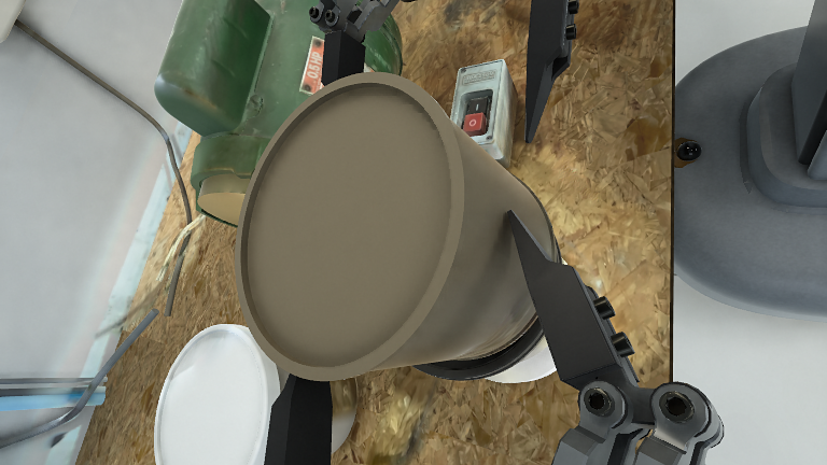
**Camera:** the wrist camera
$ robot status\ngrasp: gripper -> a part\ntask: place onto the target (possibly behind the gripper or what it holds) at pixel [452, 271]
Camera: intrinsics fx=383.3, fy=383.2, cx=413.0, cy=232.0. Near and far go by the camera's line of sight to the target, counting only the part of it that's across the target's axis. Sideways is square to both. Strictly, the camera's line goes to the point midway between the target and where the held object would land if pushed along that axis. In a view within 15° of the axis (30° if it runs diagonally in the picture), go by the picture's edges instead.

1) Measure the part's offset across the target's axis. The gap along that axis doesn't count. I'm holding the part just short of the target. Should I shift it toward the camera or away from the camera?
I should shift it away from the camera.
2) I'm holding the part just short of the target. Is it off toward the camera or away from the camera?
It's off toward the camera.
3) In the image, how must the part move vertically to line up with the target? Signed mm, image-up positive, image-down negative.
-8 mm
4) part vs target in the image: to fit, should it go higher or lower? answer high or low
low
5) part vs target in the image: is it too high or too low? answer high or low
high
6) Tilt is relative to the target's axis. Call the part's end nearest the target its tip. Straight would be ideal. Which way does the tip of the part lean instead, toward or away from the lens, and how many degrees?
Toward the lens, 1.7°
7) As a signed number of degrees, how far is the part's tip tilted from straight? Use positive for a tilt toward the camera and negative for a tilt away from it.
+1.7°
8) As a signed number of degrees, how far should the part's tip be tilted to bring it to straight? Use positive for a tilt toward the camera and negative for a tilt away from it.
-1.7°
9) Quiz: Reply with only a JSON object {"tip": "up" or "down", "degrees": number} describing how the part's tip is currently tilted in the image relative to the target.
{"tip": "up", "degrees": 7.3}
